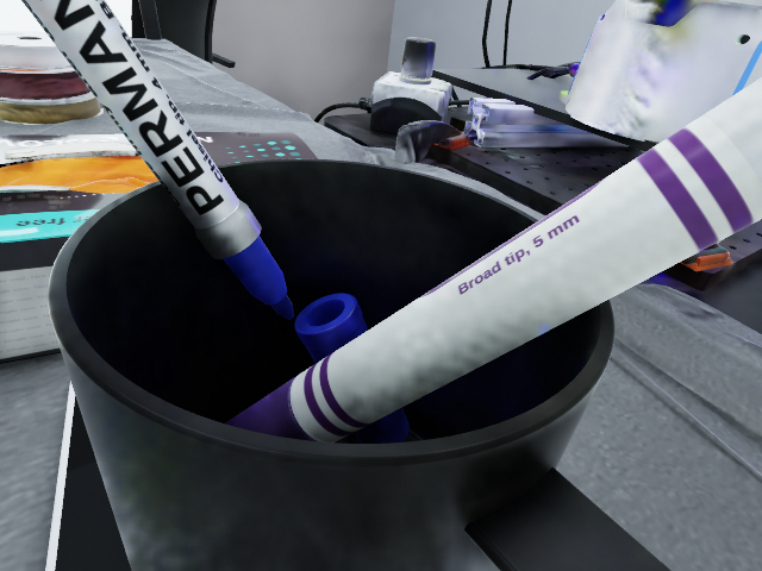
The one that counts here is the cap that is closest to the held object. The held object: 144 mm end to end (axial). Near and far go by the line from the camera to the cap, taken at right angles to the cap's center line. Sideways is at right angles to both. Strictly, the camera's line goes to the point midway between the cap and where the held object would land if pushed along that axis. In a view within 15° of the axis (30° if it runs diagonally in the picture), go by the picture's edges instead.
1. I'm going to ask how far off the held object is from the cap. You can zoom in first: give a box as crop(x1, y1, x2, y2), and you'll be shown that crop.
crop(200, 160, 420, 380)
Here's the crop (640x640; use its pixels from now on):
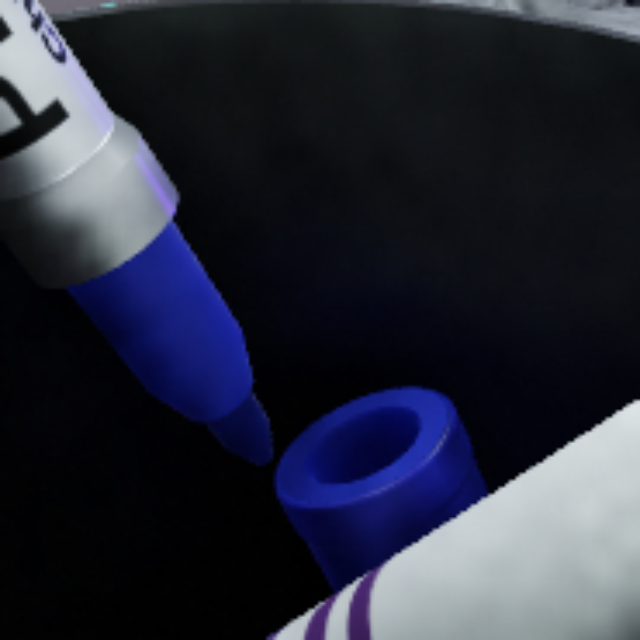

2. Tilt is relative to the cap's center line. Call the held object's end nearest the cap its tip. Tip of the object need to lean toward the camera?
Yes

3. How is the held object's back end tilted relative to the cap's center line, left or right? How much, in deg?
left, 5 degrees

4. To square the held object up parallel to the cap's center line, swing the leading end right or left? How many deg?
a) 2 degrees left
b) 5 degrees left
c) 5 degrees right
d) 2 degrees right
b
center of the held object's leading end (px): (264, 458)
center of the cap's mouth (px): (362, 443)
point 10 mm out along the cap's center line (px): (312, 342)
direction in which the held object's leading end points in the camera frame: [0.38, 0.72, 0.59]
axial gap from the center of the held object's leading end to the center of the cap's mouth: 3 mm
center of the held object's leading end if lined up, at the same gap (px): (346, 411)
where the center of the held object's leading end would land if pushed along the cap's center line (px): (282, 491)
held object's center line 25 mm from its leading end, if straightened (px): (114, 181)
